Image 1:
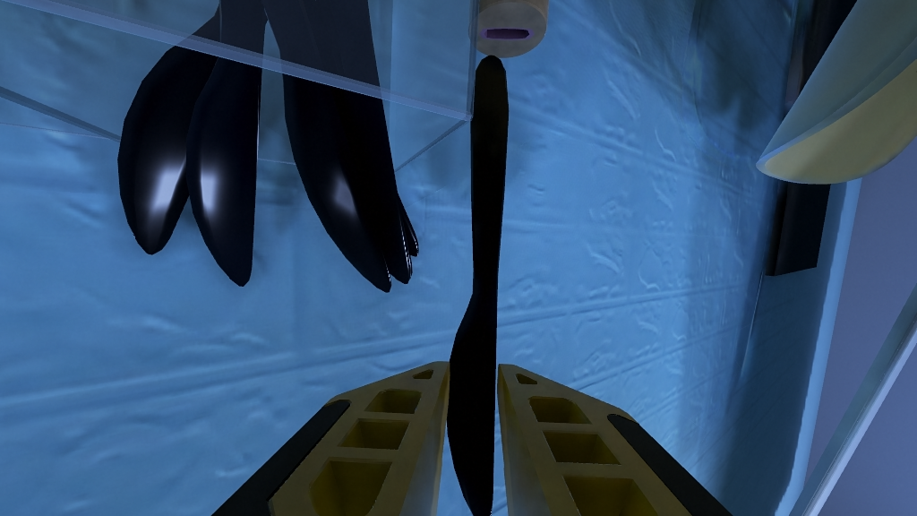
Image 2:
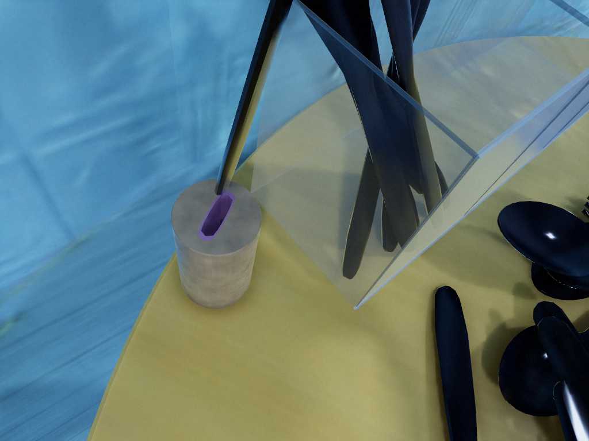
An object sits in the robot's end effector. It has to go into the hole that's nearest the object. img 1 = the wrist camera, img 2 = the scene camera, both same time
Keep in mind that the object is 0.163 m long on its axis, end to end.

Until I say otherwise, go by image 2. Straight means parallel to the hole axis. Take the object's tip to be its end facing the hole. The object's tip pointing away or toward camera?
away
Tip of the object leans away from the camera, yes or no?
Yes
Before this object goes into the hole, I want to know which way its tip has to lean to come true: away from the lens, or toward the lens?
Toward the lens
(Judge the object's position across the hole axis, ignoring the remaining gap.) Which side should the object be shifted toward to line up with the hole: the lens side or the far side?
the lens side
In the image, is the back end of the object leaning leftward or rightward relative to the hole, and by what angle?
Rightward, 8.2°
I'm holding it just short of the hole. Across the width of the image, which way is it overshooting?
To the right.
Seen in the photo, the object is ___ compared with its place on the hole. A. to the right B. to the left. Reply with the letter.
A
